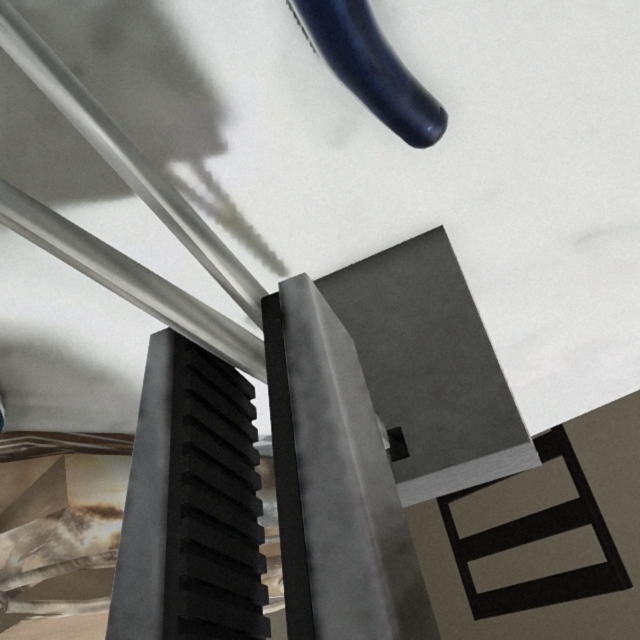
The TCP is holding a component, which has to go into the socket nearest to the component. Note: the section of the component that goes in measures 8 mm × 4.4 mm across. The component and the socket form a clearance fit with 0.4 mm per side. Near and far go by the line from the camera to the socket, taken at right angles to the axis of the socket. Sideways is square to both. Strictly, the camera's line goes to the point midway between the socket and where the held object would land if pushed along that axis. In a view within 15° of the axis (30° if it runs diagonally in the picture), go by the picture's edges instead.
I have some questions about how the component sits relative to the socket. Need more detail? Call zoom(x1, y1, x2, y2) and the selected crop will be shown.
zoom(340, 390, 440, 490)
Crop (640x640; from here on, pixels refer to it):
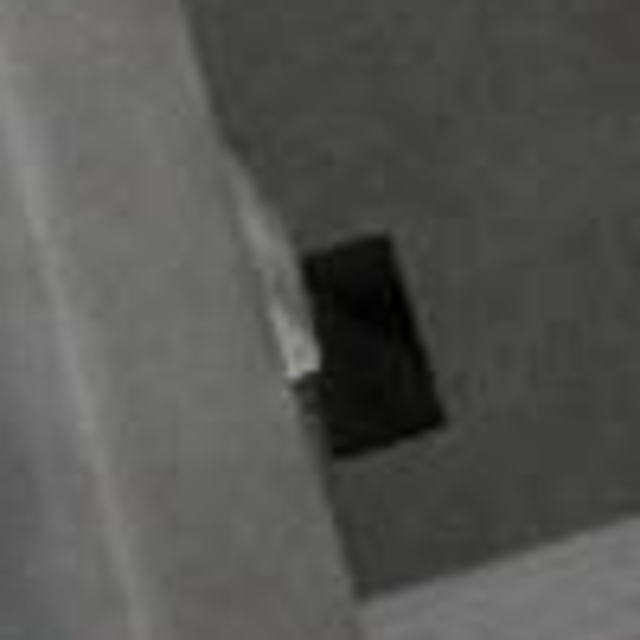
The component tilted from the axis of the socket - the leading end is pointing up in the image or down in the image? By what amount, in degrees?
down, 3°
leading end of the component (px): [274, 305]
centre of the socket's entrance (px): [359, 345]
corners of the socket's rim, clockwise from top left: [274, 266], [387, 227], [448, 427], [330, 466]
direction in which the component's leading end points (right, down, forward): [0.41, 0.42, 0.81]
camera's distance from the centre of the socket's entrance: 16.3 cm
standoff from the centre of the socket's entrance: 11.9 mm
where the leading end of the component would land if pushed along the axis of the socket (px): [358, 356]
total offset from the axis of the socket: 0.5 mm
